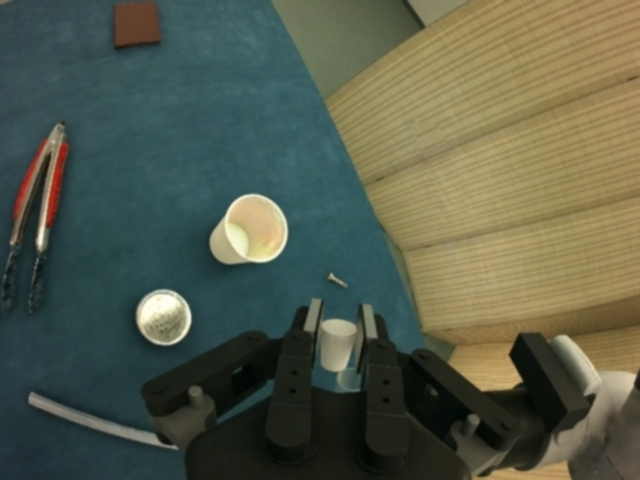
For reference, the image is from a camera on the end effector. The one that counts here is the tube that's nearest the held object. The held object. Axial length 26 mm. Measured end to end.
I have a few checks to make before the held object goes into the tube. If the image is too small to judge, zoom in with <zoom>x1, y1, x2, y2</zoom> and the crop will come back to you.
<zoom>260, 300, 370, 410</zoom>
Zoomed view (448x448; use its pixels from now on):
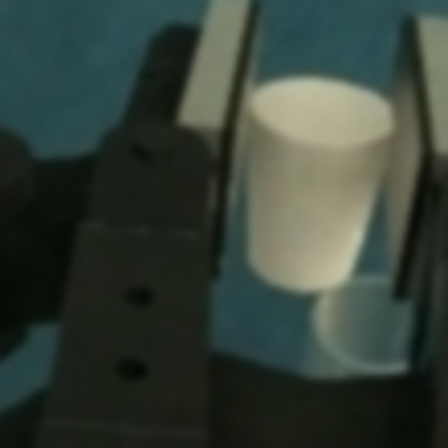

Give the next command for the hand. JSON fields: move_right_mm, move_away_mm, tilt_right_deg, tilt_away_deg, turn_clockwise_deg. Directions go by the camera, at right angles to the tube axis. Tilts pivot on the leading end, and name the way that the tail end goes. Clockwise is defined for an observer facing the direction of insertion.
{"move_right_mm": 13.2, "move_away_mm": 7.5, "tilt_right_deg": 1, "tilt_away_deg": -12, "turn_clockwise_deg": 0}

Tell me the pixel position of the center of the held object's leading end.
(299, 265)

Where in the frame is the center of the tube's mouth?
(378, 319)

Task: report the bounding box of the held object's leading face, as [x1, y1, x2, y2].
[247, 237, 352, 294]

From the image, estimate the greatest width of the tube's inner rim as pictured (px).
117 px

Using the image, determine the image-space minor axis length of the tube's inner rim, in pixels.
83 px

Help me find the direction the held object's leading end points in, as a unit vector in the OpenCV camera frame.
[-0.11, 0.98, 0.17]

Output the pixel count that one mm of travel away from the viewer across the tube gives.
4.5

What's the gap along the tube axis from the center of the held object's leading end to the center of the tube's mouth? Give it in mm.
16.7 mm

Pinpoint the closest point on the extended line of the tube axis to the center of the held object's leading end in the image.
(394, 246)

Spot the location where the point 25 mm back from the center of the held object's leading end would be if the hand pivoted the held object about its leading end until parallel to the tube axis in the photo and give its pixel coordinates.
(319, 135)

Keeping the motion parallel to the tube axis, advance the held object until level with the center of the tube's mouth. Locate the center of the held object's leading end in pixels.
(288, 338)

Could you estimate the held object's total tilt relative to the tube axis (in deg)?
12°
